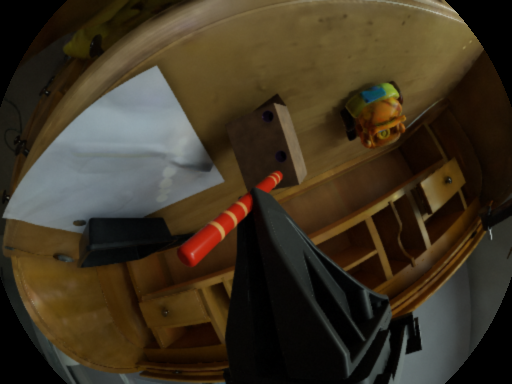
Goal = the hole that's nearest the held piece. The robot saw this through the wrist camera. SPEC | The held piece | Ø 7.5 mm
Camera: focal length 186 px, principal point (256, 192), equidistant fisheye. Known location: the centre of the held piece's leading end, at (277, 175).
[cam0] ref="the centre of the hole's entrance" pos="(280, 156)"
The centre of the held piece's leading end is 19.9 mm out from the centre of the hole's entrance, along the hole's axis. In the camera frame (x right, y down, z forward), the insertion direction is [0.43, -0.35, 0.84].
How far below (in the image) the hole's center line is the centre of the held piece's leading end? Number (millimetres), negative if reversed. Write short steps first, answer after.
Leading end at (277, 175), hole at (280, 156)
Gap along the axis ≈ 19.9 mm
Pushed straight in, it lands at (286, 168)
Its miss has a component of 11.1 px toward the bottom of the picture
Scale that way ≈ 1.31 px/mm
Offset = 11.1 / 1.31 = 8.5 mm
Answer: 8.5

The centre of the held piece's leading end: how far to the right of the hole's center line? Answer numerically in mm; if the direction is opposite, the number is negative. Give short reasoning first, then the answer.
Leading end at (277, 175), hole at (280, 156)
Gap along the axis ≈ 19.9 mm
Pushed straight in, it lands at (286, 168)
Its miss has a component of 6.1 px to the right
Scale that way ≈ 1.3 px/mm
Offset = 6.1 / 1.3 = 4.7 mm
Answer: 4.7

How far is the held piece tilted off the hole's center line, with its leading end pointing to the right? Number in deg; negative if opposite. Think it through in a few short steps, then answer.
Leading end at (277, 175)
50 mm back along its center line: (240, 208)
If it were straight, that would be at (238, 207)
The difference has a component of 1.8 px to the right
At about 2.13 px/mm, that's 1.8 / 2.13 = 0.8 mm
Its back end leans asin(0.8 / 50) = 1° that way, so its leading end points to the left
Answer: -1
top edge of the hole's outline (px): (281, 150)
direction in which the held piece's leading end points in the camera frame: [0.41, -0.35, 0.84]
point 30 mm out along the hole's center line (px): (265, 165)
